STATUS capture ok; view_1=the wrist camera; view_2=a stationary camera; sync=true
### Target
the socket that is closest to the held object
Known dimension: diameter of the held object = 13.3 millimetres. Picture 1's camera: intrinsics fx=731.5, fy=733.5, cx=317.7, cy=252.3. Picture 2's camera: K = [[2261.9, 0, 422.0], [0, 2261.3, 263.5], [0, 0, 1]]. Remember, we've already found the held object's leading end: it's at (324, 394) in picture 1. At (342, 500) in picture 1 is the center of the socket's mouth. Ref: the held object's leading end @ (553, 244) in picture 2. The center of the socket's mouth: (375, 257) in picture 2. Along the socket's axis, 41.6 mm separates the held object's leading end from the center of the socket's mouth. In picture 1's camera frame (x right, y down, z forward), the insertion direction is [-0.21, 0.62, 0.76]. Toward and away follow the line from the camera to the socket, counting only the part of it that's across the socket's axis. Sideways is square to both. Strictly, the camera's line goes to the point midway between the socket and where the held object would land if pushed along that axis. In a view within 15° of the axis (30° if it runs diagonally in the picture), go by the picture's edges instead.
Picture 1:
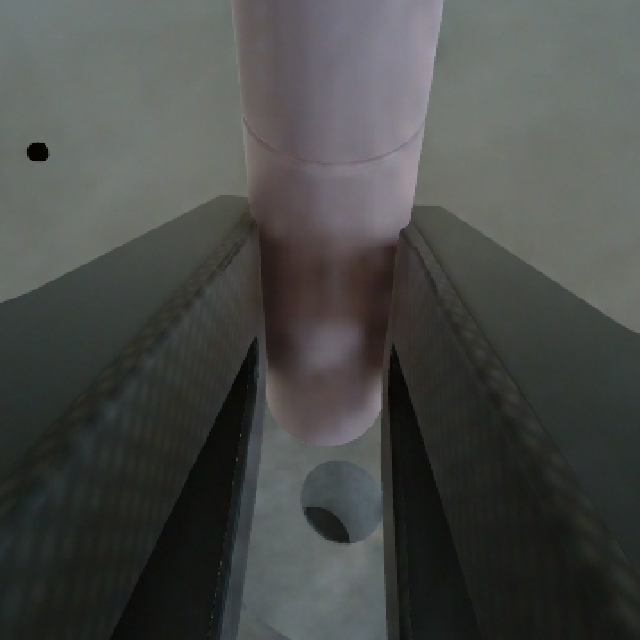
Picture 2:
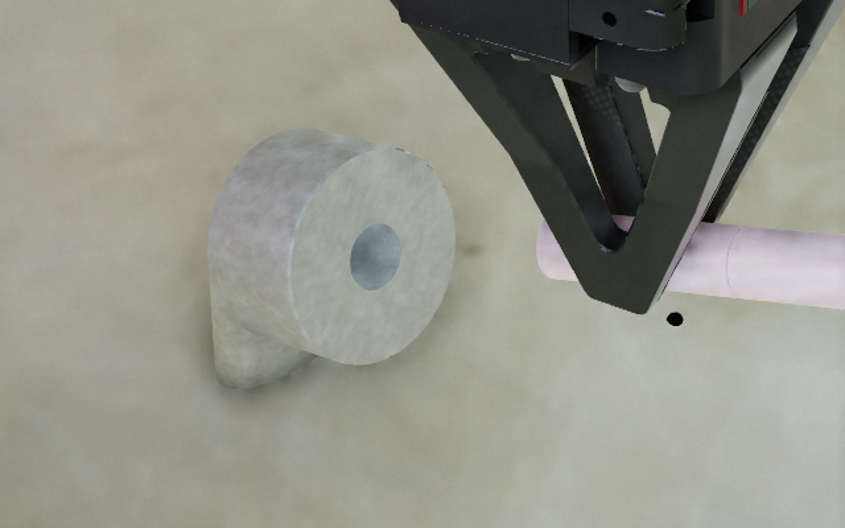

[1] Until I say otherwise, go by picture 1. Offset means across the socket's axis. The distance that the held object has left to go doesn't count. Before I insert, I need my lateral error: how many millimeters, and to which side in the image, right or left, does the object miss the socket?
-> 9 mm, left
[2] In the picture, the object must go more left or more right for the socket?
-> More right
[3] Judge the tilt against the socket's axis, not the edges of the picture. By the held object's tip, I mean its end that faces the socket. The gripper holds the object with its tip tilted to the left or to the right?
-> The tip is tilted to the right.
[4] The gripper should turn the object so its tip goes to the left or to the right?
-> So the tip goes to the left.
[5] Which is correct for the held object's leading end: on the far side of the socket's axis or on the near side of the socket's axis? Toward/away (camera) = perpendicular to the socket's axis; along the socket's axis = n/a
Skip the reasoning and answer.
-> near side
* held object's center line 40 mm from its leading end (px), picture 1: (333, 121)
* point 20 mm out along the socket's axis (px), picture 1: (375, 449)
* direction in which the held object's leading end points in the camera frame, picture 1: [-0.01, 0.65, 0.76]
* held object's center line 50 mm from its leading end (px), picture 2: (784, 266)
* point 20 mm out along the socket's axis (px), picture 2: (442, 275)
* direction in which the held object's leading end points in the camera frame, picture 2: [-0.80, -0.08, 0.59]
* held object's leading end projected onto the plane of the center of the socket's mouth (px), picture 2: (410, 208)
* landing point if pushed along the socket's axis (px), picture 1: (267, 519)
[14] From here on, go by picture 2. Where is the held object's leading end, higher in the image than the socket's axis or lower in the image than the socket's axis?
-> higher
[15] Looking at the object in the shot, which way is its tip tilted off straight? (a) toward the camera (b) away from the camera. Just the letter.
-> a
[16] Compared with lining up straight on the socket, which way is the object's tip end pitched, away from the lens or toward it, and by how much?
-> Toward the lens, 9°
